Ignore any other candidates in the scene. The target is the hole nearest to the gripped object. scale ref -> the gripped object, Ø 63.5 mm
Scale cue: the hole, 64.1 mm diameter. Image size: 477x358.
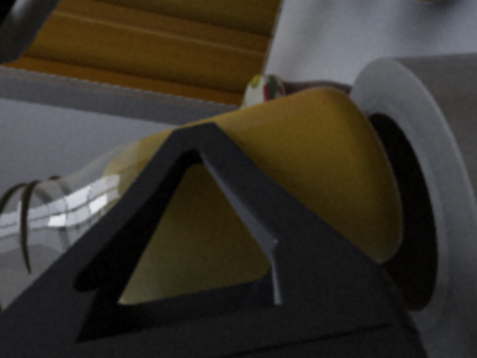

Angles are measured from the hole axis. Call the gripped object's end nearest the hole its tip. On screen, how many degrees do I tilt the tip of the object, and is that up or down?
12°, down
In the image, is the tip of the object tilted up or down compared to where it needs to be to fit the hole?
up
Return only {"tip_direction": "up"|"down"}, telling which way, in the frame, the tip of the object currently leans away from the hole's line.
{"tip_direction": "up"}
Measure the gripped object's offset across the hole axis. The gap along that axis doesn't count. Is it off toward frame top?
Yes
